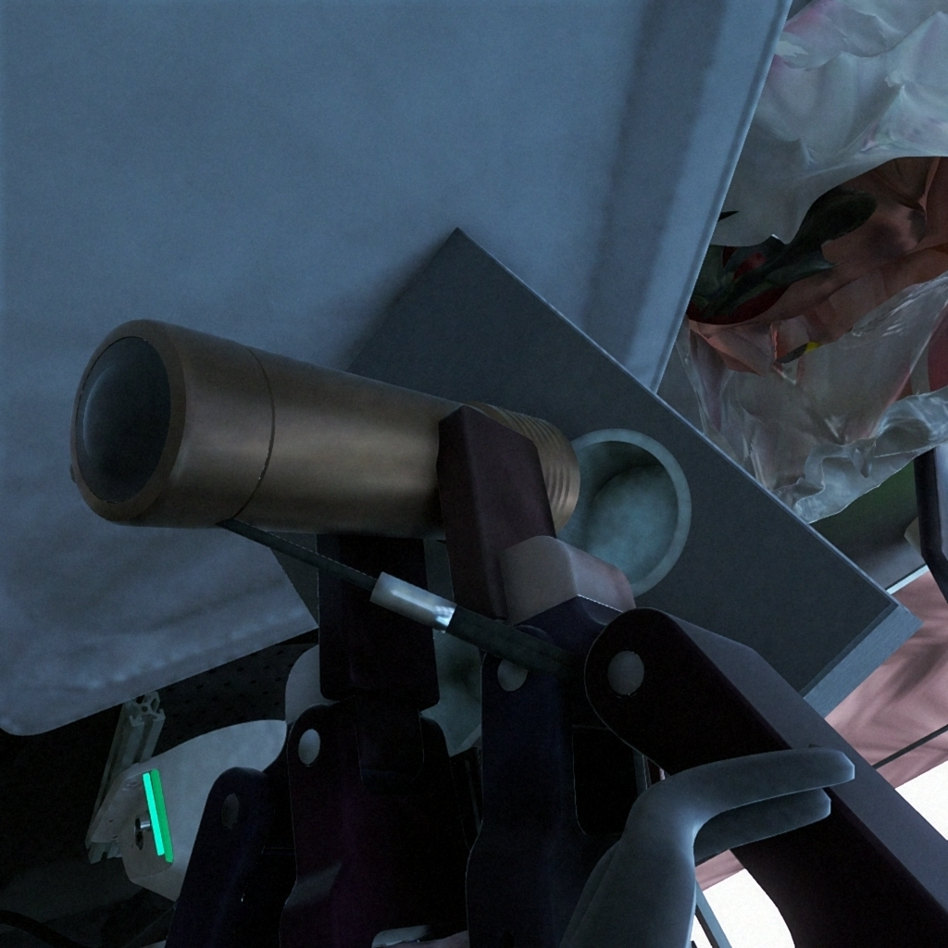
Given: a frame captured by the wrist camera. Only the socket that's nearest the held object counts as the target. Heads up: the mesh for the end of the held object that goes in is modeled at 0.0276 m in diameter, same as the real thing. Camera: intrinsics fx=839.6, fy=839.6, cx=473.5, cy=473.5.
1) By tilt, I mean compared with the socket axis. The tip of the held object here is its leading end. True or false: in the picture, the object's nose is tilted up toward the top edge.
True
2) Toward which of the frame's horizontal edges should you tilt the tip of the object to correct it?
Toward the bottom edge
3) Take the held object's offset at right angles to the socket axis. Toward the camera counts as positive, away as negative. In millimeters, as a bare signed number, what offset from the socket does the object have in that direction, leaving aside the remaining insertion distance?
-15.6
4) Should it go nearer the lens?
Yes
